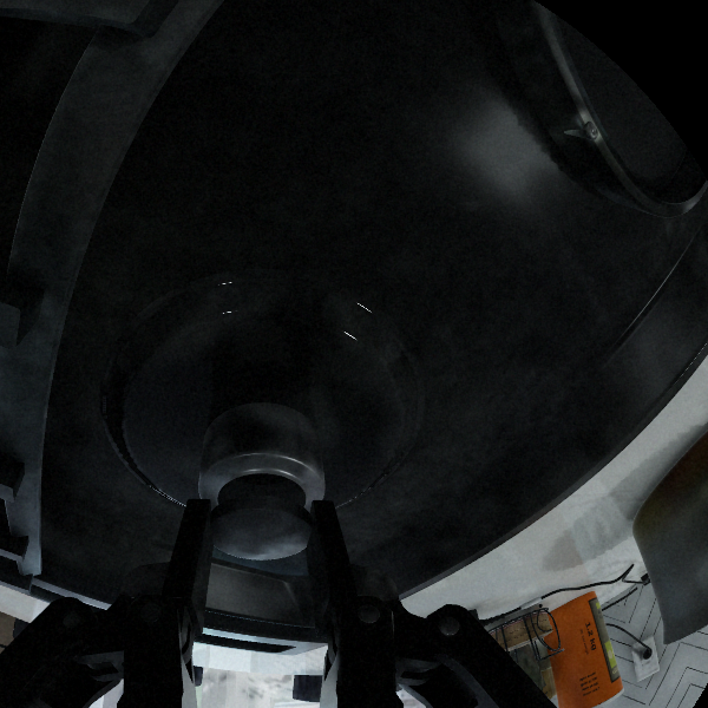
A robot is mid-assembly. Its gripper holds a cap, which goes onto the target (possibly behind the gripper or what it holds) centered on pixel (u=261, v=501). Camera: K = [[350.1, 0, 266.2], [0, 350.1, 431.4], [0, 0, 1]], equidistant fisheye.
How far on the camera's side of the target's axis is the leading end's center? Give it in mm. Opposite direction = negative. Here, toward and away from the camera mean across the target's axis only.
0.3
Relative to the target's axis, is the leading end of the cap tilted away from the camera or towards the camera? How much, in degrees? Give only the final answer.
1° towards
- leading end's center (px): (260, 523)
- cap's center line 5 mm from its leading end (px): (260, 536)
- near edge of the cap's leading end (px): (260, 493)
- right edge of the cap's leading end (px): (312, 523)
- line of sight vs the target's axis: 55°
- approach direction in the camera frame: [0.00, -0.69, 0.72]
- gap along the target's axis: 9.1 mm
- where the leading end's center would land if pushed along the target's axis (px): (260, 501)
